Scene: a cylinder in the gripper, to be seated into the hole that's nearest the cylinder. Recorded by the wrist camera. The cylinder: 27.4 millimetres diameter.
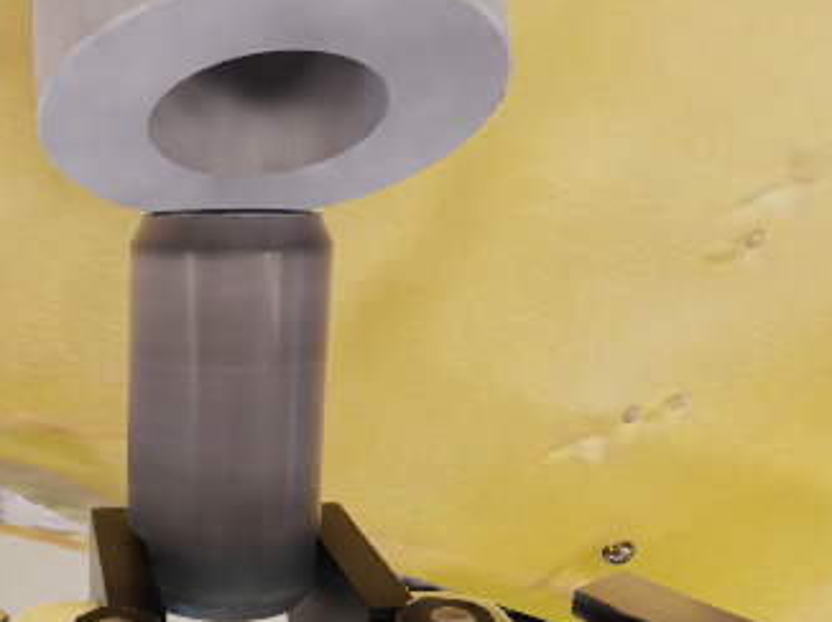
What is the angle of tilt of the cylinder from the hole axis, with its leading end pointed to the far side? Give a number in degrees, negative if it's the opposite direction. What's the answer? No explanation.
-28.2
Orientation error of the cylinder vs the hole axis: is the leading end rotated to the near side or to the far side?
Near side
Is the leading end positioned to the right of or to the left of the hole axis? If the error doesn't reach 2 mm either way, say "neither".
Left
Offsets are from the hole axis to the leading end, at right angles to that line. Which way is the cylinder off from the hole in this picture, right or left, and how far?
Left, 6 mm
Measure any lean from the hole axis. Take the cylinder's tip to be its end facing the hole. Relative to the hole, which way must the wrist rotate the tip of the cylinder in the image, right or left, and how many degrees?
Left, 5.9 degrees
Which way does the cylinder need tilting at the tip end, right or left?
Left
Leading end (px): [230, 212]
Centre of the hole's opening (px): [266, 119]
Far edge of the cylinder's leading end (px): [236, 208]
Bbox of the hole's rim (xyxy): [147, 50, 388, 176]
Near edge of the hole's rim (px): [263, 52]
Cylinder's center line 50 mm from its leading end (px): [220, 563]
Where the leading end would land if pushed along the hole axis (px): [224, 125]
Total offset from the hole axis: 6 mm
